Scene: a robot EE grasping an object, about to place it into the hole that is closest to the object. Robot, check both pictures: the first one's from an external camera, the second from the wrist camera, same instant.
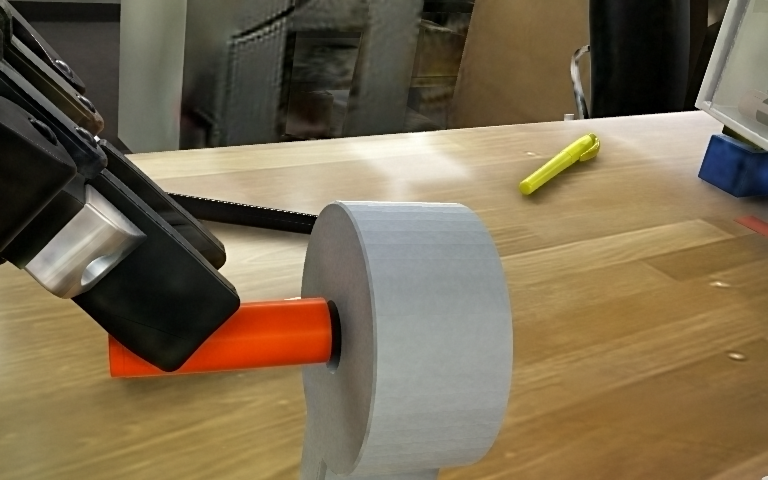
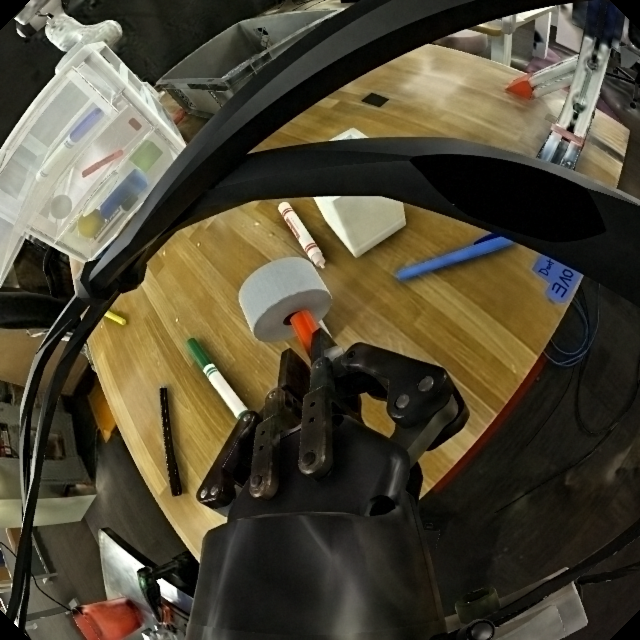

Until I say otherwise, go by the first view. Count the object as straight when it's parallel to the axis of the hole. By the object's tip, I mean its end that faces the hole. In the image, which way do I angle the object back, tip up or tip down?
Tip down

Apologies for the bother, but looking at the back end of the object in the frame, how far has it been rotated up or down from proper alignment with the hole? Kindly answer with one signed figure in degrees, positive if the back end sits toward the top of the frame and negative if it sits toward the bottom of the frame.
-2°

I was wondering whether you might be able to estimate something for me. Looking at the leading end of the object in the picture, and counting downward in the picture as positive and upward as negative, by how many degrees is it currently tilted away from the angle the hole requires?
-2°

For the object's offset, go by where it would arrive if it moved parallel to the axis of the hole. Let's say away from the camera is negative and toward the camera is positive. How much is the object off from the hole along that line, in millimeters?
+7.8 mm

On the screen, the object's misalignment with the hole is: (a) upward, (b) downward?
(a) upward

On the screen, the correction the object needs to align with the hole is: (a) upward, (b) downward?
(b) downward

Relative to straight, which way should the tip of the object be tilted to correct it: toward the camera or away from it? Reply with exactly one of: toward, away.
away

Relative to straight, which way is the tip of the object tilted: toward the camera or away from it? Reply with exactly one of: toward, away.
toward

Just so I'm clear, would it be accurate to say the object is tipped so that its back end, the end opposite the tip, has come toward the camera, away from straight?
No
